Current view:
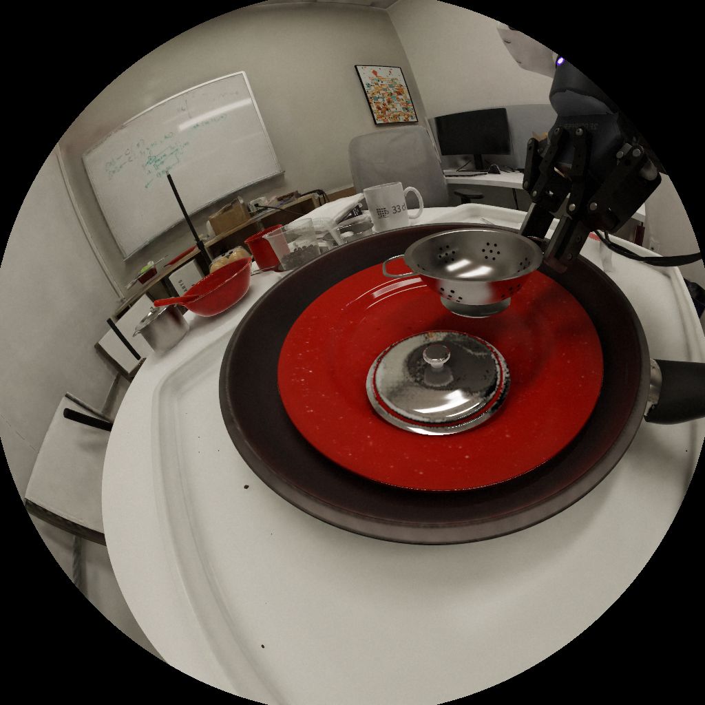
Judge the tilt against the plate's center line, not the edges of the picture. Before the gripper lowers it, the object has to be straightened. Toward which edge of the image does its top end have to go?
Right

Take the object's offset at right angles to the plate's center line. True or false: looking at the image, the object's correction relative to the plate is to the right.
False

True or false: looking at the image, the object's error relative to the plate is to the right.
True

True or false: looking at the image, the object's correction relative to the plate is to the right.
False

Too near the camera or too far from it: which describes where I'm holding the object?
Too far from it.
